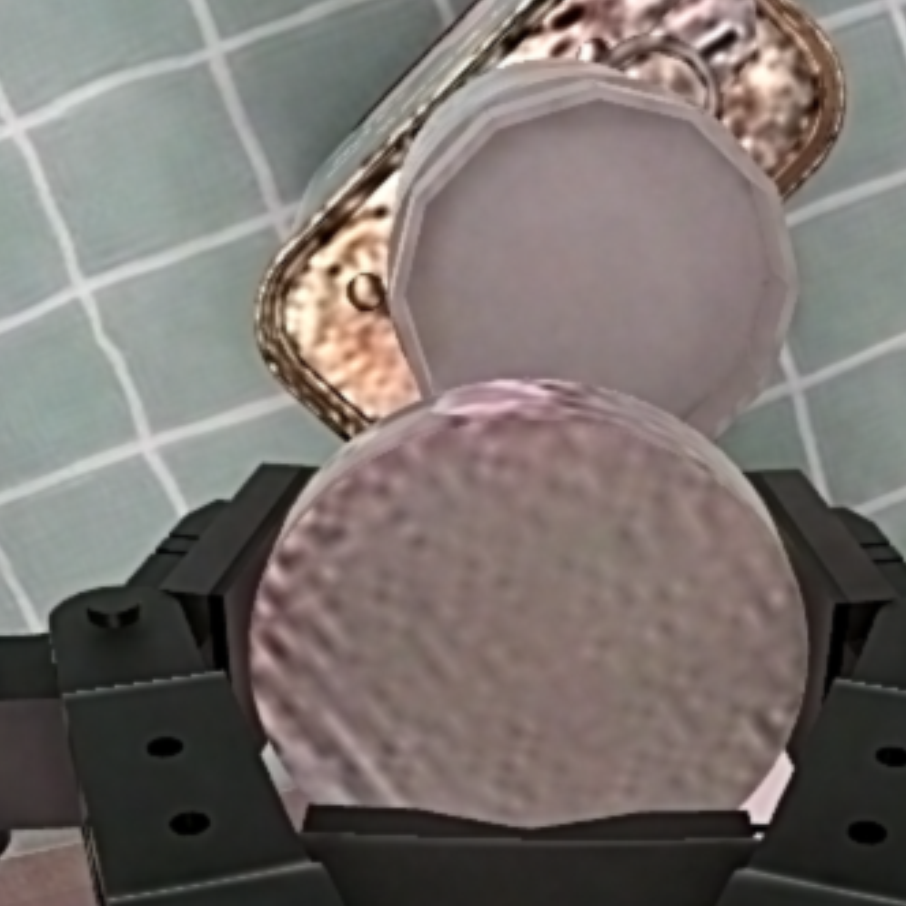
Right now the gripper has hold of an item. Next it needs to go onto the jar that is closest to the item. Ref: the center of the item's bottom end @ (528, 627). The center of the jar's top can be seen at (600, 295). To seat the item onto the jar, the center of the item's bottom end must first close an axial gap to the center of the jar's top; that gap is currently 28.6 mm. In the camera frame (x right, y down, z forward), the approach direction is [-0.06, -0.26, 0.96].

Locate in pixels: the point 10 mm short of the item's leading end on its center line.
(528, 677)
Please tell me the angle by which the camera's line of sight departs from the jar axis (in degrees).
18
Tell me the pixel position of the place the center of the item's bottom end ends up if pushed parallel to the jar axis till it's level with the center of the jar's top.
(504, 512)
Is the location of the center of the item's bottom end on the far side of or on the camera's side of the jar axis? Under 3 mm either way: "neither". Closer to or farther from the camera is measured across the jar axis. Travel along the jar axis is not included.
far side
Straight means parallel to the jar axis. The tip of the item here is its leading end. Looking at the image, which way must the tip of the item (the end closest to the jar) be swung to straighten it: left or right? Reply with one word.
left
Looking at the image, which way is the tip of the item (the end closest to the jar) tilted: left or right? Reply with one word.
right
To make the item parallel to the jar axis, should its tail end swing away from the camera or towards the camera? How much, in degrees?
3° away
